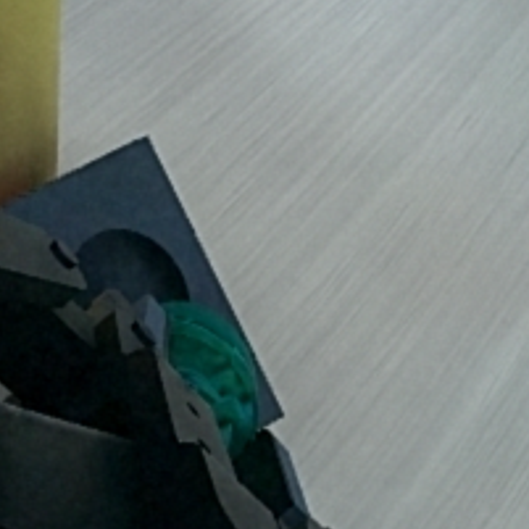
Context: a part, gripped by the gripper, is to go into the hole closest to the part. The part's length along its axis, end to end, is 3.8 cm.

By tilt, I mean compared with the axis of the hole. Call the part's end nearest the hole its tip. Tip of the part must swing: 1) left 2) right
1

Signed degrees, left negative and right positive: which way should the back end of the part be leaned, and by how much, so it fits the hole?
+10°

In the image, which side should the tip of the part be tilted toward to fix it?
Left

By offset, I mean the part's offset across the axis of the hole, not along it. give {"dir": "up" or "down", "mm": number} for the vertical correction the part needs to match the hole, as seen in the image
{"dir": "up", "mm": 12.6}

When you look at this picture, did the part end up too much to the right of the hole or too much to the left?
right
